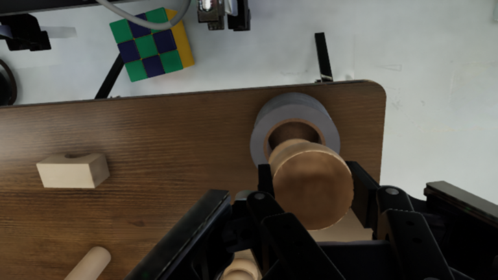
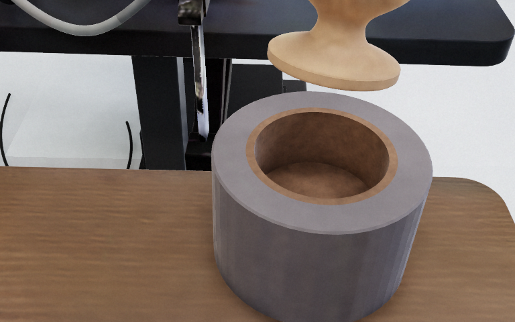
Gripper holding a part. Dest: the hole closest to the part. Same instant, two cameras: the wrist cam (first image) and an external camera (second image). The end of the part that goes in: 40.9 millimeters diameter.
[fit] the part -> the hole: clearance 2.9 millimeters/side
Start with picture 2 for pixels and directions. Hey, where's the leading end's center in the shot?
(332, 66)
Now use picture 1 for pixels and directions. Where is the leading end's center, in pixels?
(295, 165)
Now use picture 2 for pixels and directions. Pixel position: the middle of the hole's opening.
(321, 151)
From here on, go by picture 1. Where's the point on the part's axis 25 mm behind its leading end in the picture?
(301, 174)
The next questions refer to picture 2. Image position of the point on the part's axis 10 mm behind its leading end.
(338, 34)
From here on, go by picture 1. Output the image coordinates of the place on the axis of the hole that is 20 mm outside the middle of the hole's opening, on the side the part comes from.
(295, 157)
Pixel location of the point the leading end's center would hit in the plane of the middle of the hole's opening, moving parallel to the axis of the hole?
(293, 147)
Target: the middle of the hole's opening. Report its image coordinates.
(294, 147)
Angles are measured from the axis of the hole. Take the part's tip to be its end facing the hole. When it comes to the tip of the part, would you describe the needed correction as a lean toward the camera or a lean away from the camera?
Toward
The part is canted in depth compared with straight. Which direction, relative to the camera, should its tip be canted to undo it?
Toward the camera
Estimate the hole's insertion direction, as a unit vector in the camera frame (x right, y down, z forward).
[0.11, -0.35, 0.93]
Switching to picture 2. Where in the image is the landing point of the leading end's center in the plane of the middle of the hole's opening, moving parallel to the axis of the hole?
(320, 151)
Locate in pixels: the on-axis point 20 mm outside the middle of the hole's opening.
(327, 104)
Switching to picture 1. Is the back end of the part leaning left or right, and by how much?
Right, 7°
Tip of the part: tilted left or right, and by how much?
Left by 7°
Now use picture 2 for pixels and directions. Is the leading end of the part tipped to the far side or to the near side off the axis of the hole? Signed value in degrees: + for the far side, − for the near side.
-13
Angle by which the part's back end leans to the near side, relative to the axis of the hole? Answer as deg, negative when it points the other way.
-13
